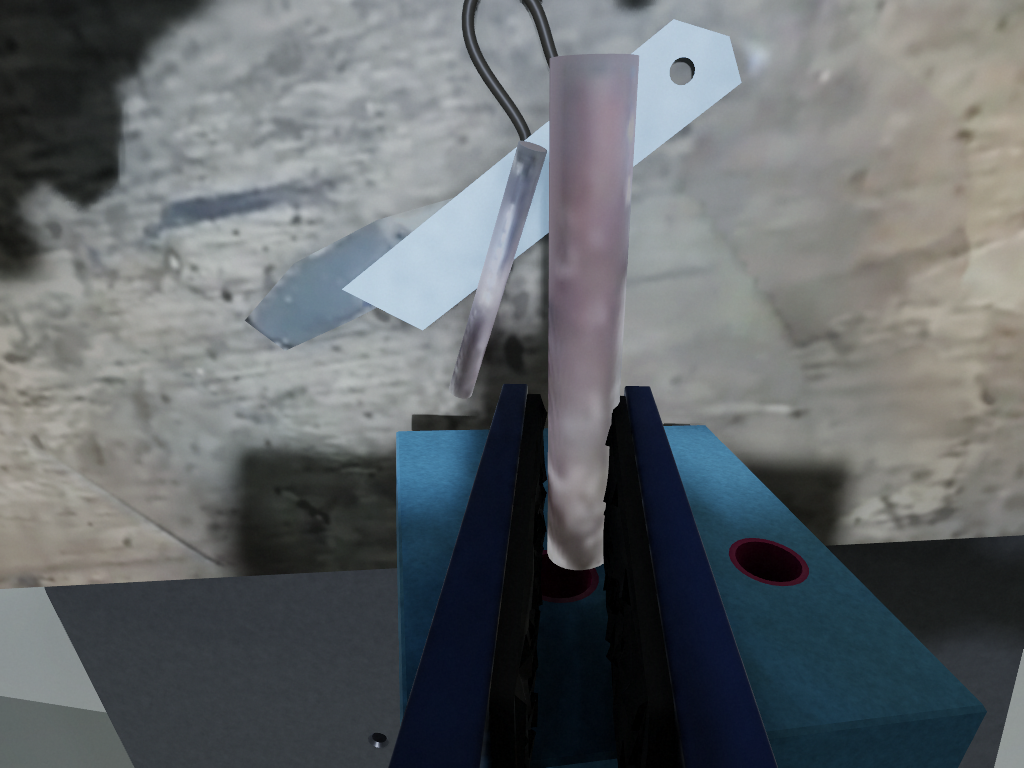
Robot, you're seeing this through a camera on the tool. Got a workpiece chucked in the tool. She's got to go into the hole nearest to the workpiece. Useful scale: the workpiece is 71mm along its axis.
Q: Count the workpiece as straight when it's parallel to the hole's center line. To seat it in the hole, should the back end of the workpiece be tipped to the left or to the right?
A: right
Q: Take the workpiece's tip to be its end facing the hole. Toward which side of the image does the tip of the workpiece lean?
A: Right
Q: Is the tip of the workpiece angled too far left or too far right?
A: Too far right
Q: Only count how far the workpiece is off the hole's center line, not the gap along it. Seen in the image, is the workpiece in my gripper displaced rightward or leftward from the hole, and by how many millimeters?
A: Rightward, 3.0 mm
